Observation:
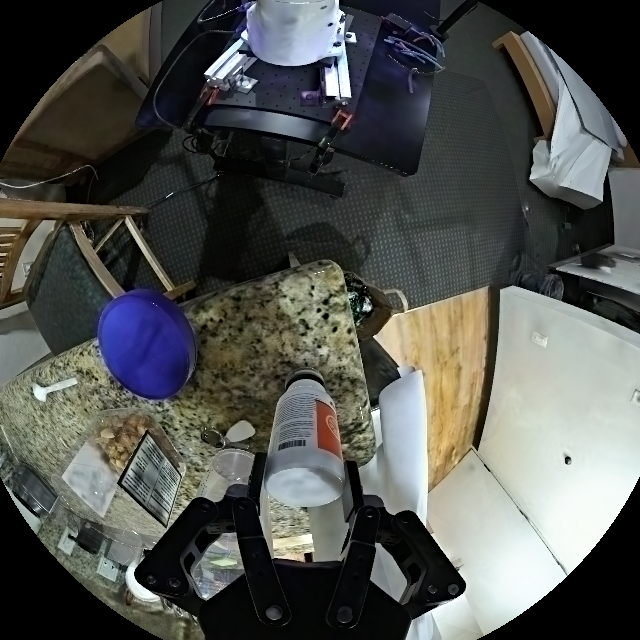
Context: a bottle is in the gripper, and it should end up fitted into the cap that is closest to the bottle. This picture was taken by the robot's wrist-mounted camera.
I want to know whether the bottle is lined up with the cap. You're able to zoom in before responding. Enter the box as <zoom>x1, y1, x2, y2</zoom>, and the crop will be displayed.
<zoom>220, 300, 420, 500</zoom>
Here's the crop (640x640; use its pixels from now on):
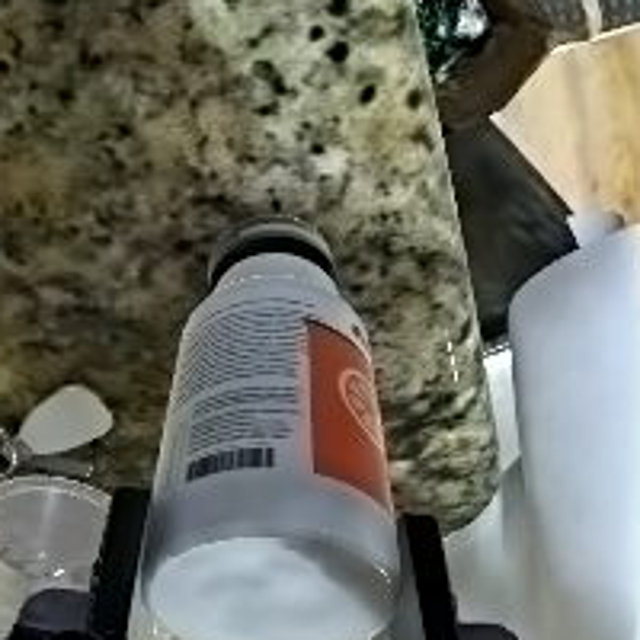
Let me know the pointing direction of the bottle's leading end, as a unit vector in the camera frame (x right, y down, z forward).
[-0.03, -0.30, 0.95]
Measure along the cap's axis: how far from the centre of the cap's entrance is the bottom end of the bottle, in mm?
12.7 mm
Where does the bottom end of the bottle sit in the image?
(276, 306)
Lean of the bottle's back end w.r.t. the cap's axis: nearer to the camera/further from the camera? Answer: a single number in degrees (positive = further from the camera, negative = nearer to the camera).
-1
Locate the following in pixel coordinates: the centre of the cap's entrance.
(273, 291)
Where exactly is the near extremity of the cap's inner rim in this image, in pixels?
(266, 239)
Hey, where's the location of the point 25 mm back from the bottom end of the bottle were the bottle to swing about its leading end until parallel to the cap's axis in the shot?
(284, 360)
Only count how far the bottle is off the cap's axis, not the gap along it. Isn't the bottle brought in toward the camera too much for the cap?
Yes
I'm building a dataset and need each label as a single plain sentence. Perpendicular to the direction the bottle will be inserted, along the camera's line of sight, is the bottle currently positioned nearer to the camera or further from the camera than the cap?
It is positioned nearer to the camera.
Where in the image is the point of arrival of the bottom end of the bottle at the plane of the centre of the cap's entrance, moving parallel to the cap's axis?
(272, 282)
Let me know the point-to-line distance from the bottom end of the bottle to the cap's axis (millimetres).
3.2
